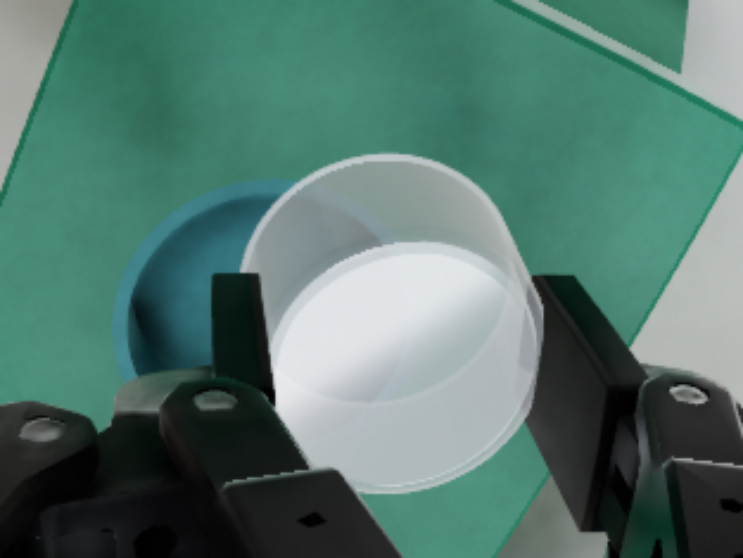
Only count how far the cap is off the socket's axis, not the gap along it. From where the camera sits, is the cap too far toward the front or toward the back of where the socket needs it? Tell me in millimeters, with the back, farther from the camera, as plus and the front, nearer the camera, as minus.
-4.9 mm

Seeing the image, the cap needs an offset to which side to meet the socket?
The left

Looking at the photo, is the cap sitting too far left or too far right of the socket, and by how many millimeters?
Too far right, 19.1 mm

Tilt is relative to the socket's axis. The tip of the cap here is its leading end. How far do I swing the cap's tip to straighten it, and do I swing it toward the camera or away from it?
3°, away from the camera
